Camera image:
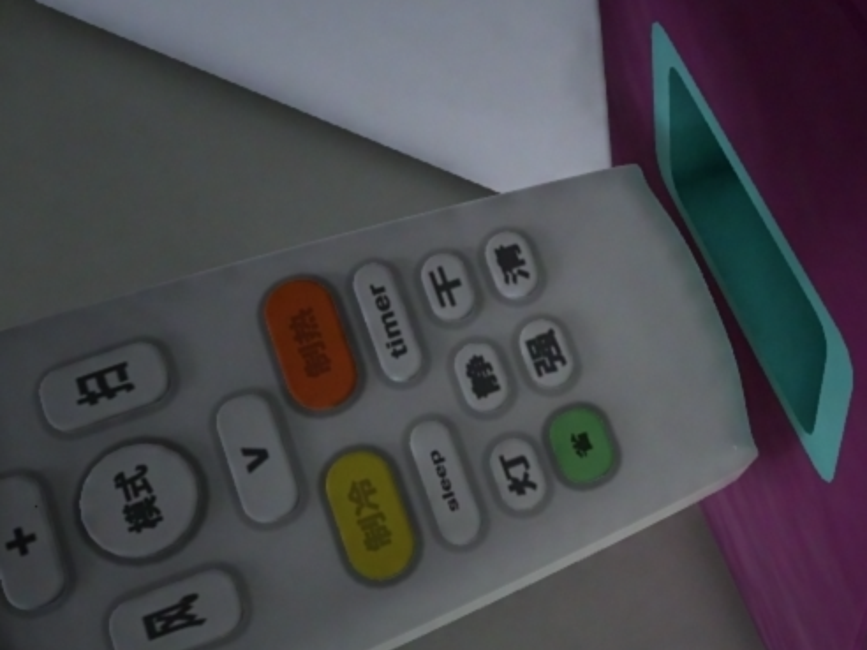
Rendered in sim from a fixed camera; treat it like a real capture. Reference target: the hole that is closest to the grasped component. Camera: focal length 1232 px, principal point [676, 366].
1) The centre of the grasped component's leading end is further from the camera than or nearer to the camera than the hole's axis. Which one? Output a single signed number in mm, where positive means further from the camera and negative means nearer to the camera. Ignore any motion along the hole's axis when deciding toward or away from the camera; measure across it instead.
10.3
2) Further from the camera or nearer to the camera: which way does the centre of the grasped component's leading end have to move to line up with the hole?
nearer
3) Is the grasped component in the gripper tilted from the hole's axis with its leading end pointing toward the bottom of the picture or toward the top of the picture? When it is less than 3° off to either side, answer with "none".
none
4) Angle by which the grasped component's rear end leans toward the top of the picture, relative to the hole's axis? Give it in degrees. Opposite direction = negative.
-1
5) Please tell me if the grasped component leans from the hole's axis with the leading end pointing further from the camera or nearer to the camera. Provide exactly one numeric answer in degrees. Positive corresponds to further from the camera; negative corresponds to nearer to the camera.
-1
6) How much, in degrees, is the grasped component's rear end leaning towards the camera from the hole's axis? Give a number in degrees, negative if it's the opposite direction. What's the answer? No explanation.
-1
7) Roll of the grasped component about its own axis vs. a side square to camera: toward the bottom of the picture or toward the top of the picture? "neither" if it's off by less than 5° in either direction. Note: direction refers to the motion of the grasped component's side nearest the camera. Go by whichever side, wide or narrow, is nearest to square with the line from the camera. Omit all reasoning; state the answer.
up
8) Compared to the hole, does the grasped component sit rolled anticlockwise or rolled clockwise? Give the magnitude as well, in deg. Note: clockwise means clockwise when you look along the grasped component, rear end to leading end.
clockwise, 19°
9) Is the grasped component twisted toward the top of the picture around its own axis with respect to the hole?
no
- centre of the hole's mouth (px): [739, 248]
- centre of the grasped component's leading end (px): [706, 318]
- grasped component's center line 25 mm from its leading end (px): [512, 389]
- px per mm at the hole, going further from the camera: 2.4
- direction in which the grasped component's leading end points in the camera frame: [0.92, -0.34, 0.17]
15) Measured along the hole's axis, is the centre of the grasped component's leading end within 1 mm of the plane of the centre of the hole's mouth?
no
